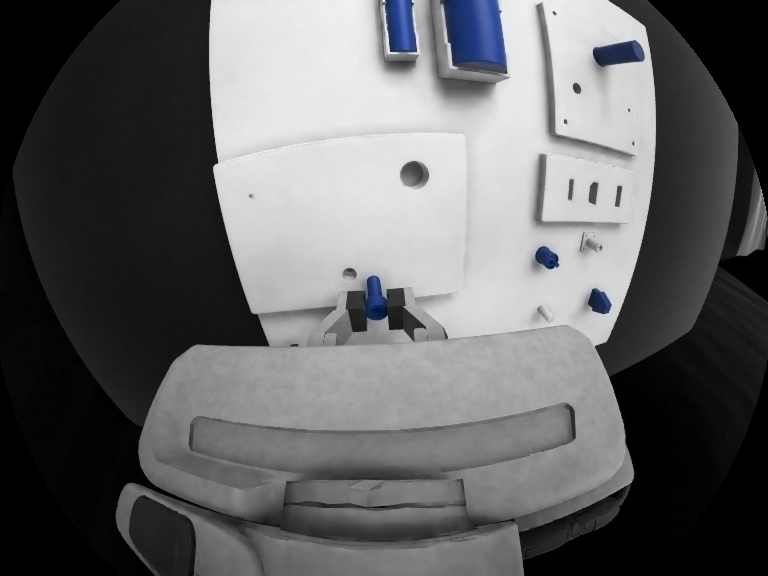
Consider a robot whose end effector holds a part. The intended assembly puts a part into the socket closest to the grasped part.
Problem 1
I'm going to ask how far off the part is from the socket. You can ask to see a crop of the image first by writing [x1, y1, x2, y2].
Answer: [320, 230, 430, 340]
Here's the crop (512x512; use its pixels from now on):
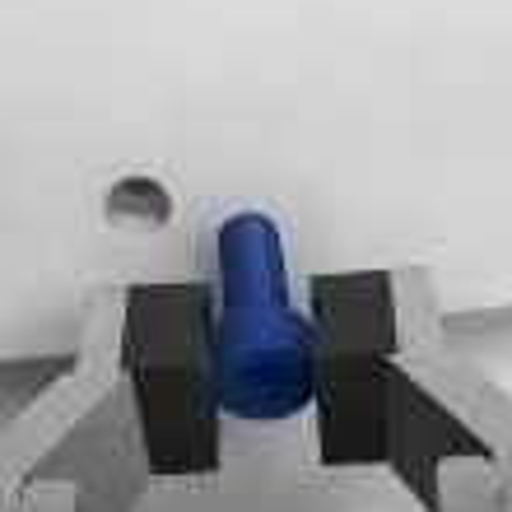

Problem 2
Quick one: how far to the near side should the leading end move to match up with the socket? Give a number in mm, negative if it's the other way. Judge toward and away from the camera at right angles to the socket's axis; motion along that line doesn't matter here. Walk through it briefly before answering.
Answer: Leading end at (248, 236), socket at (137, 208)
Gap along the axis ≈ 4.9 mm
Pushed straight in, it lands at (246, 219)
Its miss has a component of 15.3 px to the far side
Scale that way ≈ 6.57 px/mm
Offset = 15.3 / 6.57 = 2.3 mm
Final answer: +2.3

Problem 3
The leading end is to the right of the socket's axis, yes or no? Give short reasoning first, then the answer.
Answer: Leading end at (248, 236), socket at (137, 208)
Gap along the axis ≈ 4.9 mm
Pushed straight in, it lands at (246, 219)
Its miss has a component of 109.1 px right
Scale that way ≈ 7.31 px/mm
Offset = 109.1 / 7.31 = 14.9 mm
Final answer: yes

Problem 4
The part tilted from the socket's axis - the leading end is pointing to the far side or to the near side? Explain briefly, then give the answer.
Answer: Leading end at (248, 236)
20 mm back along its center line: (261, 339)
If it were straight, that would be at (258, 312)
The difference has a component of 29.4 px to the far side
At about 7.06 px/mm, that's 29.4 / 7.06 = 4.2 mm
Its tail end leans asin(4.2 / 20) = 12° that way, so its leading end points to the near side
Final answer: near side

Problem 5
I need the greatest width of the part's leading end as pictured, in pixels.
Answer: 62 px

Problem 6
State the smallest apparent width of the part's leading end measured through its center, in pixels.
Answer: 48 px

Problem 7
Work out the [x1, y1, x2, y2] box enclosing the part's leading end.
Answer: [218, 211, 279, 259]

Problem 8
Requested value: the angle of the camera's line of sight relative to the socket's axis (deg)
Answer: 26°

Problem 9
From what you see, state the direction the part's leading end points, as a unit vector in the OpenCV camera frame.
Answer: [-0.10, -0.65, 0.75]

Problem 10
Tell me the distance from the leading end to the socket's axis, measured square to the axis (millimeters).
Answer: 15.1 mm
